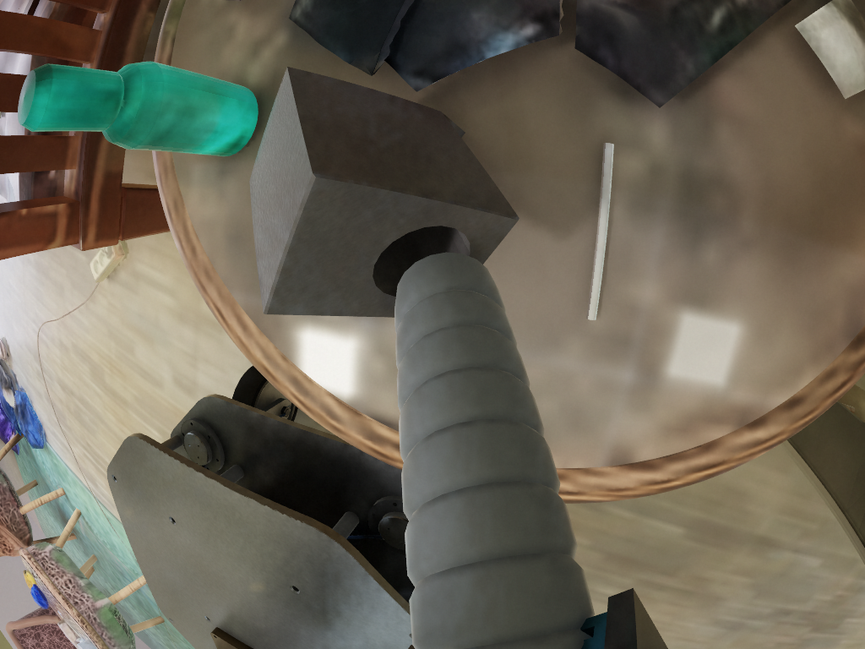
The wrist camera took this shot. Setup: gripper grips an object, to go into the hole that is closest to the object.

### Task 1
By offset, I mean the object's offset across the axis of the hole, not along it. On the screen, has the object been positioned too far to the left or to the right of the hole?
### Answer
It has been positioned too far to the right.
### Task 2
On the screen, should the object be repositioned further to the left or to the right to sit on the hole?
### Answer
It should be repositioned further to the left.
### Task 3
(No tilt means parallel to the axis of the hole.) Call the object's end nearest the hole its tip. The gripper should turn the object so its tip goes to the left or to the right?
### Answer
So the tip goes to the left.
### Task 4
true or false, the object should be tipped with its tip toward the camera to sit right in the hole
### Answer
true
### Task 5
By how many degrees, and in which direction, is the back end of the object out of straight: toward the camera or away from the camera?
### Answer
21°, toward the camera
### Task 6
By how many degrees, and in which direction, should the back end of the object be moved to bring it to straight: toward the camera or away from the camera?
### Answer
21°, away from the camera
